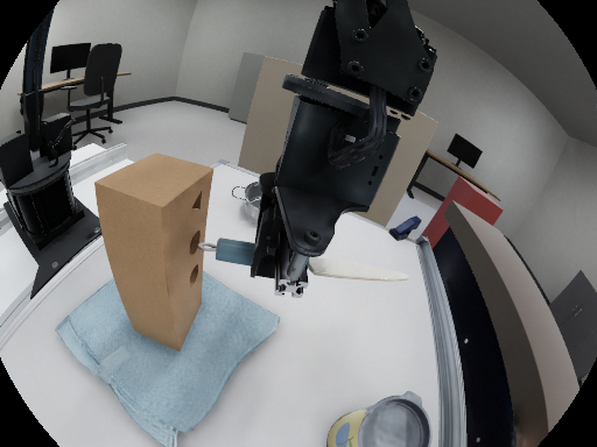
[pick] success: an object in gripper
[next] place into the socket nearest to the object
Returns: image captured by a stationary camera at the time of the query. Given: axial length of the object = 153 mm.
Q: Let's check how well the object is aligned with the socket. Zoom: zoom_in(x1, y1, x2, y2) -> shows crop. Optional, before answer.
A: zoom_in(160, 180, 280, 300)
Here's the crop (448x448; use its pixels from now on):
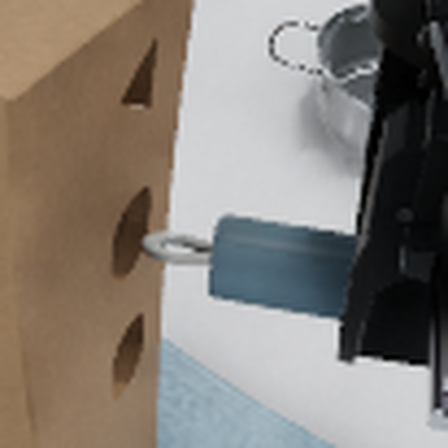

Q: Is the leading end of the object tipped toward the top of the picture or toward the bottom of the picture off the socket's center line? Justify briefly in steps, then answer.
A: Leading end at [141, 241]
30 mm back along its center line: [315, 273]
If it were straight, that would be at [309, 297]
The difference has a component of 24.2 px toward the top of the picture
At about 6.03 px/mm, that's 24.2 / 6.03 = 4.0 mm
Its tail end leans asin(4.0 / 30) = 8° that way, so its leading end points toward the bottom of the picture
=> Down

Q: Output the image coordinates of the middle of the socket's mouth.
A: [131, 236]

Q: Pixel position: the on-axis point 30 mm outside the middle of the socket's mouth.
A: [297, 292]

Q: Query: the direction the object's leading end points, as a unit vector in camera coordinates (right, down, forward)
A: [-0.96, -0.18, -0.21]

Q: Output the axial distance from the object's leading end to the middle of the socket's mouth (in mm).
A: 2.1

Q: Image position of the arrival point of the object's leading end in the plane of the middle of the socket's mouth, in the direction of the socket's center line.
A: [131, 237]
